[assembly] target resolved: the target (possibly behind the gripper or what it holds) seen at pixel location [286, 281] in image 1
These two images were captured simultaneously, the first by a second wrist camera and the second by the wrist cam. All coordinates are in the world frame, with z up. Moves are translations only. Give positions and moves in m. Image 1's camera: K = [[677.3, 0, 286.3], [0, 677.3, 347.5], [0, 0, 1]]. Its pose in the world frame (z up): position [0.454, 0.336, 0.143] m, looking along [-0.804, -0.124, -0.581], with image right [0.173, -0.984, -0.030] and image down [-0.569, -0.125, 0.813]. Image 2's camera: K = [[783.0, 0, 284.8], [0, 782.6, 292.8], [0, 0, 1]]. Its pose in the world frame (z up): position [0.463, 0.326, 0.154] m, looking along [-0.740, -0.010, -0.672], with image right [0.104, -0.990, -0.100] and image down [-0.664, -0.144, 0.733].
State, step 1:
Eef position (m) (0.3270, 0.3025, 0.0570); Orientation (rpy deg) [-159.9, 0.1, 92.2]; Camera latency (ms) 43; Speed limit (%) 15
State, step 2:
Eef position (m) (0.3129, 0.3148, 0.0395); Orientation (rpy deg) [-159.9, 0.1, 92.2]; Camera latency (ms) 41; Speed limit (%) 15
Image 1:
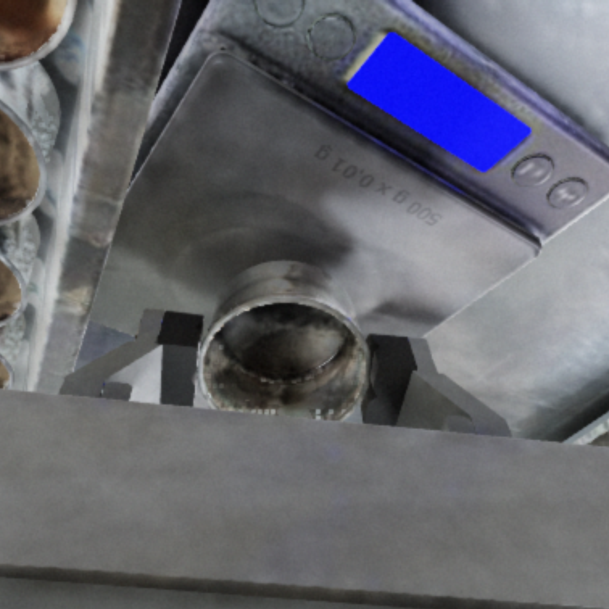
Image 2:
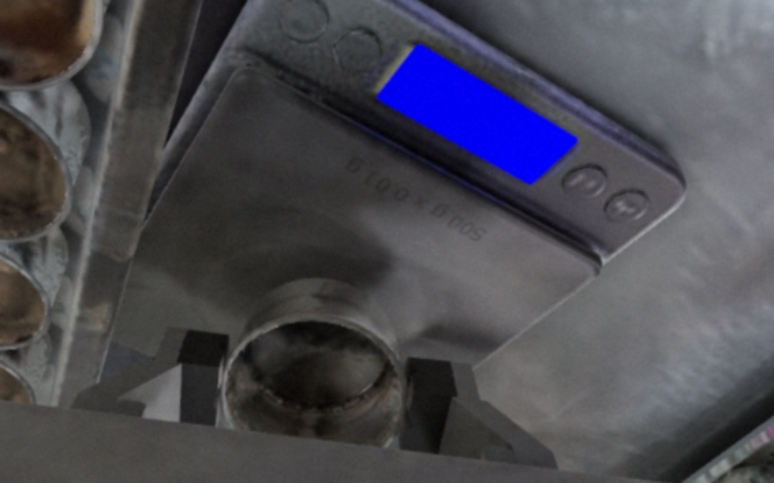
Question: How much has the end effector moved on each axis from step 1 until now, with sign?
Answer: (-0.0141, 0.0123, -0.0175)

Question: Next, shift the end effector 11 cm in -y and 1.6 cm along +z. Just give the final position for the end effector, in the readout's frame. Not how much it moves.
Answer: (0.3129, 0.2048, 0.0555)

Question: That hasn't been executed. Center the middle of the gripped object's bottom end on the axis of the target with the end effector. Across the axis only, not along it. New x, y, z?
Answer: (0.3138, 0.3147, 0.0395)
